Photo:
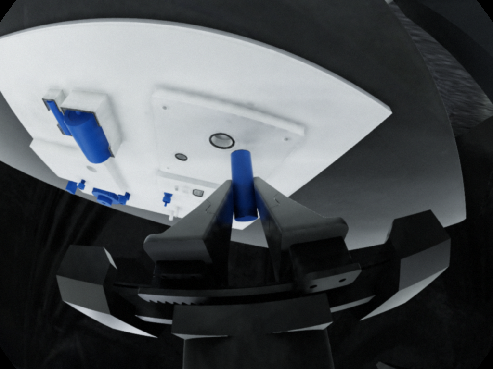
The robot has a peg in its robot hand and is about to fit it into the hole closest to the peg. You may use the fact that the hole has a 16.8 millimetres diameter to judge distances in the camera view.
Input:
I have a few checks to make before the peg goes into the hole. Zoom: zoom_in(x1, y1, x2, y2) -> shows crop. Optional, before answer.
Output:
zoom_in(160, 100, 300, 240)
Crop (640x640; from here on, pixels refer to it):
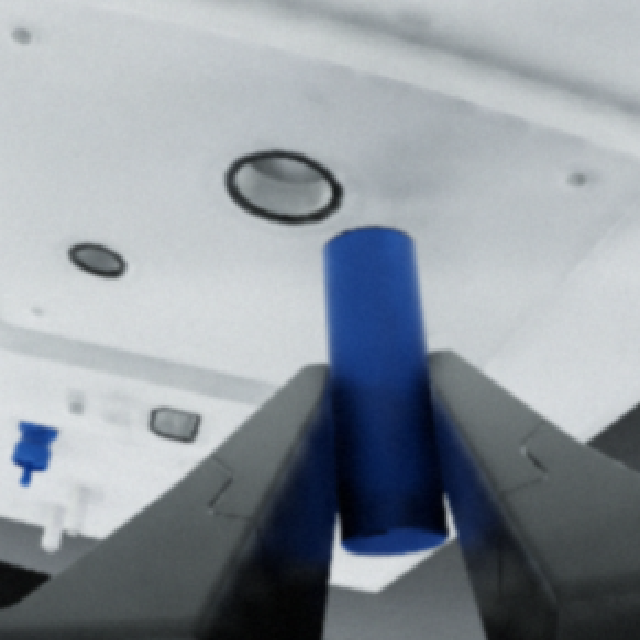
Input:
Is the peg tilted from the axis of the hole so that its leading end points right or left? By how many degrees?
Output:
left, 11.3°
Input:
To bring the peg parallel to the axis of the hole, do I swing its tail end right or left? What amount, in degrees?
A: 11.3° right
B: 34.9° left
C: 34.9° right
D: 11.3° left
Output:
D
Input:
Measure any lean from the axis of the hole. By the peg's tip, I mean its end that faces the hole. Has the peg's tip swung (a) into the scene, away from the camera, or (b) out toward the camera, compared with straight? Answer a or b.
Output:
b
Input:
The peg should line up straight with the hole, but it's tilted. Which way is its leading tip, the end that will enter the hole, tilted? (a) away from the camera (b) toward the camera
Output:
b
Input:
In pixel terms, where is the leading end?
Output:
[368, 249]
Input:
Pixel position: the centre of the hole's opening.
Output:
[283, 189]
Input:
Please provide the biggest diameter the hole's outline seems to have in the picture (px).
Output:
98 px
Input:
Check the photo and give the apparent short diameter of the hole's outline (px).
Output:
59 px
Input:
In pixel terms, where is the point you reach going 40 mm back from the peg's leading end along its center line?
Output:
[389, 484]
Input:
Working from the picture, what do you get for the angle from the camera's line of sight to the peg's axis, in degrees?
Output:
59.1°
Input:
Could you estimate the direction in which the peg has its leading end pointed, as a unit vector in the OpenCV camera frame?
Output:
[-0.09, -0.92, 0.38]
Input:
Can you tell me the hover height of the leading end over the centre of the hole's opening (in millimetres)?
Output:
10.9 mm
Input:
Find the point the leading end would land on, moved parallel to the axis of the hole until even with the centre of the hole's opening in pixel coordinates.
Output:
[376, 197]
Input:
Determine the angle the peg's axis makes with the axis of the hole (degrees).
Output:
11.4°
